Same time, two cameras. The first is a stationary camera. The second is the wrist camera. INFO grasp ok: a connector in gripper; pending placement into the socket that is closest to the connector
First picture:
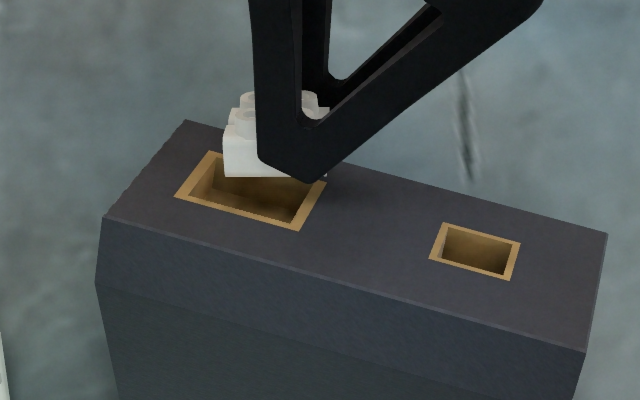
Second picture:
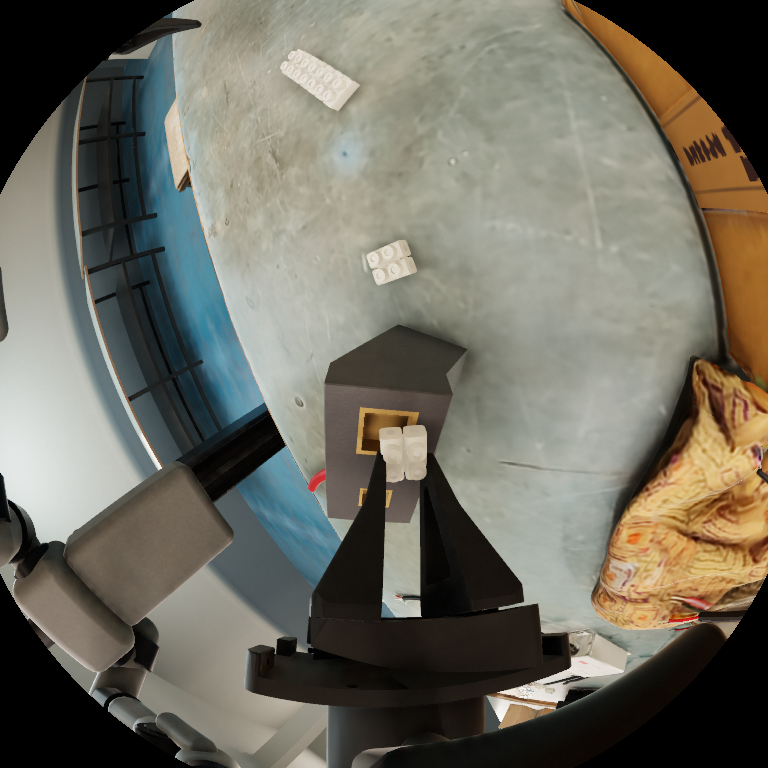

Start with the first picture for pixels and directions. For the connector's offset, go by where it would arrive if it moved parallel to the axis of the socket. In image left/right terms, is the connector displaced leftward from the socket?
No
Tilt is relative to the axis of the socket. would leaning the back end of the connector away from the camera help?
no
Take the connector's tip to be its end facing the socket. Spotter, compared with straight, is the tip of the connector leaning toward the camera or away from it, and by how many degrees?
Toward the camera, 3°
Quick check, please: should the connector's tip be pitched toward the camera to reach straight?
No
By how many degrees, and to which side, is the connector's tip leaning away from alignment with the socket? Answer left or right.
12 degrees, right
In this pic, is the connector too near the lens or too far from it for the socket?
Too far
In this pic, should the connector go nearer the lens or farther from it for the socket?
Nearer
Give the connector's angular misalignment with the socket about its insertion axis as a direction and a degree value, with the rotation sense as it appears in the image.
anticlockwise 10 deg
